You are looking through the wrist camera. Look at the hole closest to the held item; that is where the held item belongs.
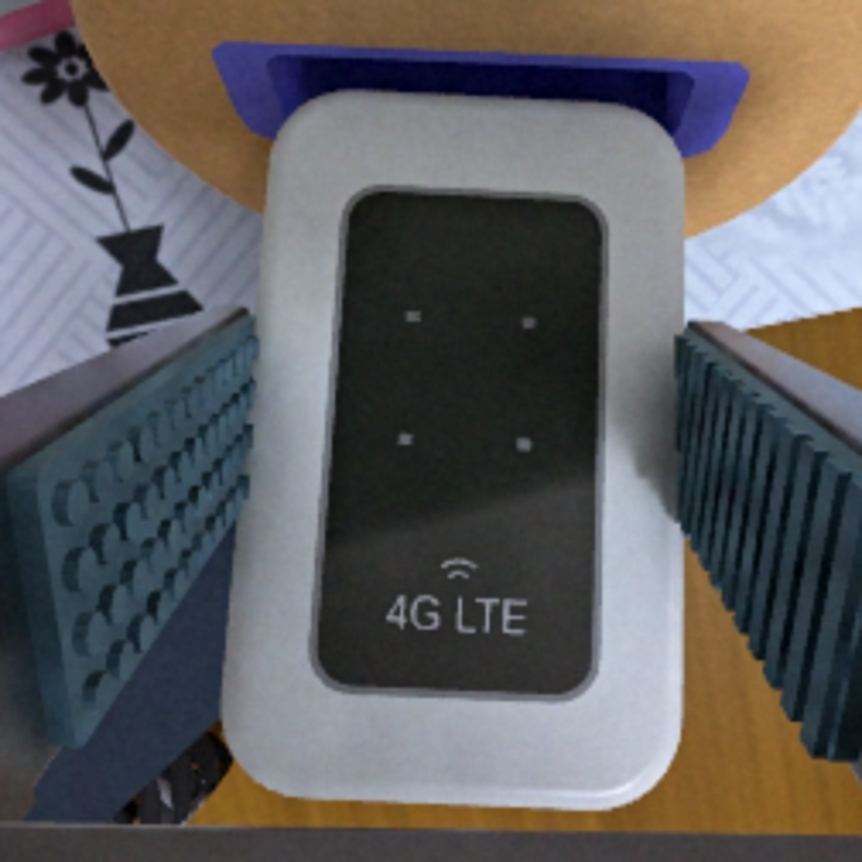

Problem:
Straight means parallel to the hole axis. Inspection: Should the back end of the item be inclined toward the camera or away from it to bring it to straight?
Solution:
The back end should be inclined 5° toward the camera.
